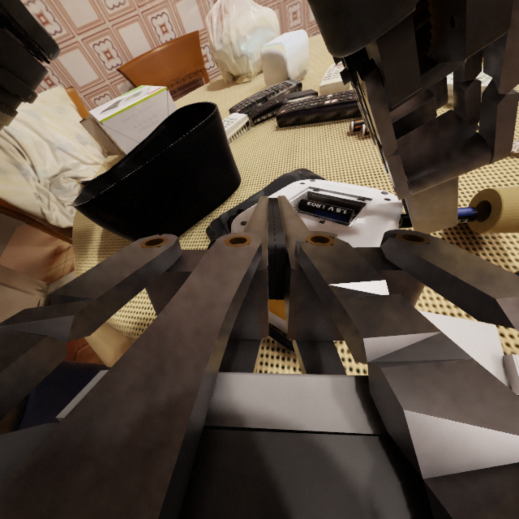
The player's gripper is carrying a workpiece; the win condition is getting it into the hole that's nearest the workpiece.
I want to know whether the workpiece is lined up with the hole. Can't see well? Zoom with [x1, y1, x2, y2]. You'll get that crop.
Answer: [419, 160, 519, 260]
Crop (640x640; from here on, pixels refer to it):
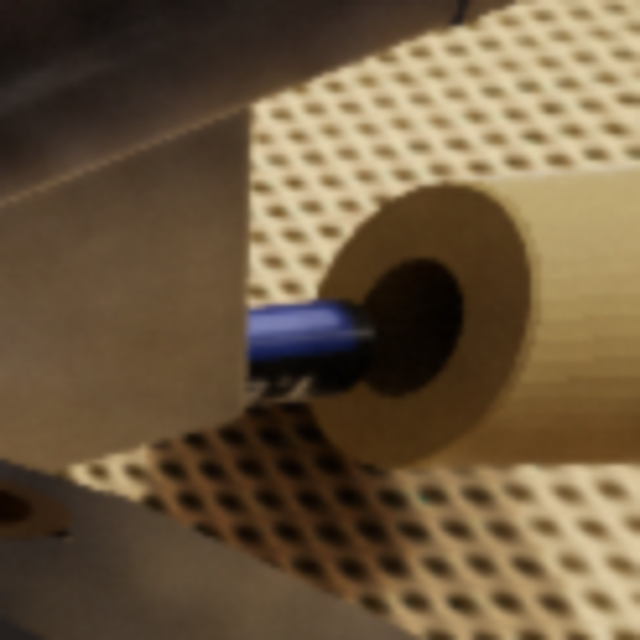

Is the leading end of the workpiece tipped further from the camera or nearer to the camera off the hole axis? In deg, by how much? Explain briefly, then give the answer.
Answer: If it were straight, the workpiece would be seen about 60° from end-on
It's seen about 56° from end-on
Its back end leans 60 - 56 = 4° nearer to the camera, so its leading end points further from the camera
=> 4° further

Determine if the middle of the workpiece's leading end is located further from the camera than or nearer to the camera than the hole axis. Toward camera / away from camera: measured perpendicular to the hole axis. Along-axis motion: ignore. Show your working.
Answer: Leading end at x=339, y=347, hole at x=405, y=328
Gap along the axis ≈ 4.1 mm
Pushed straight in, it lands at x=389, y=345
Its miss has a component of 13.1 px further from the camera
Scale that way ≈ 7.54 px/mm
Offset = 13.1 / 7.54 = 1.7 mm
=> Further

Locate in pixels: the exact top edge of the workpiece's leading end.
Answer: x=343, y=297

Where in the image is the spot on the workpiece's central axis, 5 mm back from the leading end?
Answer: x=281, y=353

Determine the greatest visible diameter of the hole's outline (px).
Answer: 146

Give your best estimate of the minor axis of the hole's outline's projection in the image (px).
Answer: 103

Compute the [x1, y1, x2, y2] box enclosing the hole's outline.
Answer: [352, 257, 464, 397]

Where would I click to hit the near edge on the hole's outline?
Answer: x=462, y=325

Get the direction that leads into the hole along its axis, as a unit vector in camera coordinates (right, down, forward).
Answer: [0.95, 0.01, -0.31]

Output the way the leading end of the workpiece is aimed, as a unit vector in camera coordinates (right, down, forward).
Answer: [0.97, -0.06, -0.24]

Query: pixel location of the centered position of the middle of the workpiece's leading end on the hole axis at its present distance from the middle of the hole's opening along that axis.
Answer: x=353, y=331
